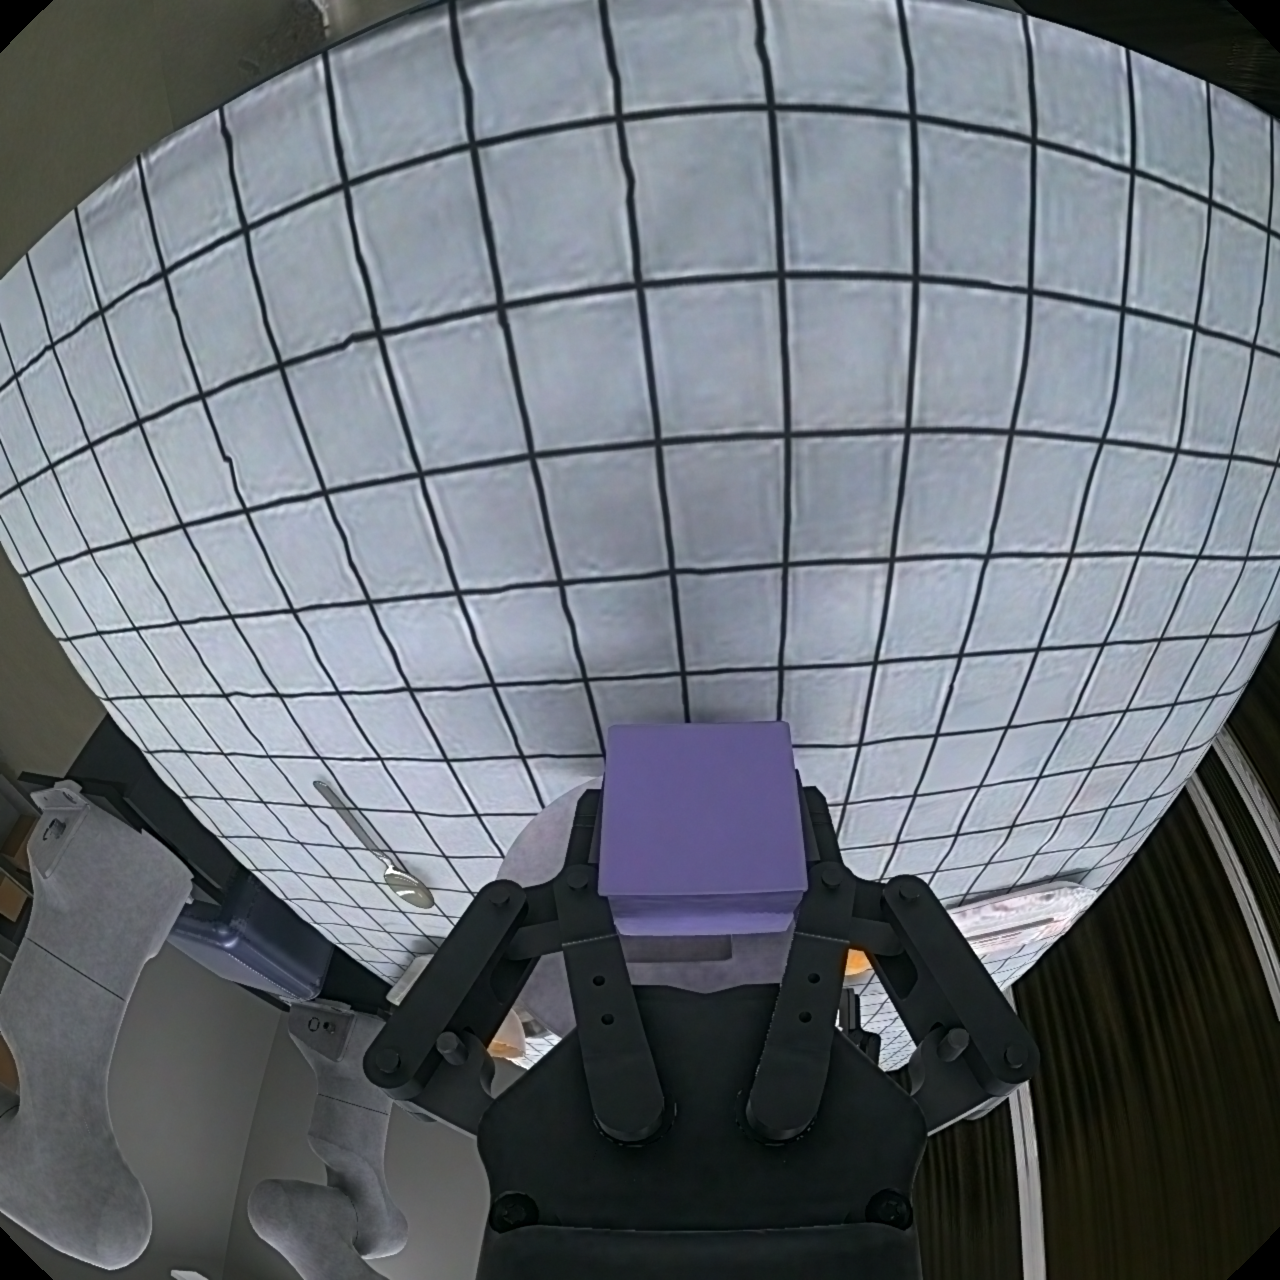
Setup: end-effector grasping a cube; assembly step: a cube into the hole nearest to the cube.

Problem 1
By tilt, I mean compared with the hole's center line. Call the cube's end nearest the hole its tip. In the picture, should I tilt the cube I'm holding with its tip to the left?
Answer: No

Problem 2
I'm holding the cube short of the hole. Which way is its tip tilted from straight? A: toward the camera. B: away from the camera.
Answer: B

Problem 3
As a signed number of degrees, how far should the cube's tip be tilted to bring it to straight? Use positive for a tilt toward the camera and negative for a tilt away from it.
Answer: +11°

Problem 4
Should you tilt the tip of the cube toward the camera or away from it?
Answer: toward

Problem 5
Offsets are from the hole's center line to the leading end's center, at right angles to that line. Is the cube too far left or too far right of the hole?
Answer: right
